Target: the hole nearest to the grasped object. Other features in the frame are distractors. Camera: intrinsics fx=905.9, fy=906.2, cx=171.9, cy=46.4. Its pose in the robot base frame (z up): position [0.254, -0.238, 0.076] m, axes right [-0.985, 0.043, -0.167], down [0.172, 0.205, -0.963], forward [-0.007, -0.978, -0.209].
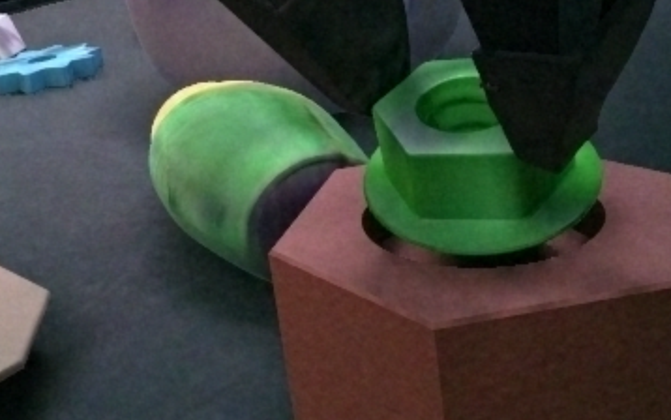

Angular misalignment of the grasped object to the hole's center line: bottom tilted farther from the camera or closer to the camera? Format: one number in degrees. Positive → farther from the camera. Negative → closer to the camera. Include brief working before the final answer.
If it were straight, the grasped object would be seen about 68° from end-on
It's seen about 51° from end-on
Its top leans 68 - 51 = 17° closer to the camera, so its bottom points farther from the camera
Answer: 17
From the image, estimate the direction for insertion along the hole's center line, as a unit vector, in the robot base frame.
[0.00, 0.00, -1.00]
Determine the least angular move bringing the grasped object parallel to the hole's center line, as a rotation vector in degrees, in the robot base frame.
[16, -8, 0]
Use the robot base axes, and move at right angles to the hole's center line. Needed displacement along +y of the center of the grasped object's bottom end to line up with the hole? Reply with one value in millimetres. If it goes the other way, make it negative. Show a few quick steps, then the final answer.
Move right ≈ -0.5 mm, along [-0.95, 0.32, 0.00]
Move farther from the camera ≈ 0.2 mm, along [-0.32, -0.95, 0.00]
y: -0.5 × 0.32 + 0.2 × -0.95 = -0.4 mm
Answer: -0.4
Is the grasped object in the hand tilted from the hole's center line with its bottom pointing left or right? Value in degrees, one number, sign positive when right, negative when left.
2
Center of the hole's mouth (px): (478, 212)
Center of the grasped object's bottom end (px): (477, 176)
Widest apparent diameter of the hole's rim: 244 px
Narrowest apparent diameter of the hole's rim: 98 px
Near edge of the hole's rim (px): (483, 267)
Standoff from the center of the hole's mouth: 5.8 mm
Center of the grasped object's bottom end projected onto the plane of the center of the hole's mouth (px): (481, 213)
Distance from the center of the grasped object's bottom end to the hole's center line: 0.5 mm
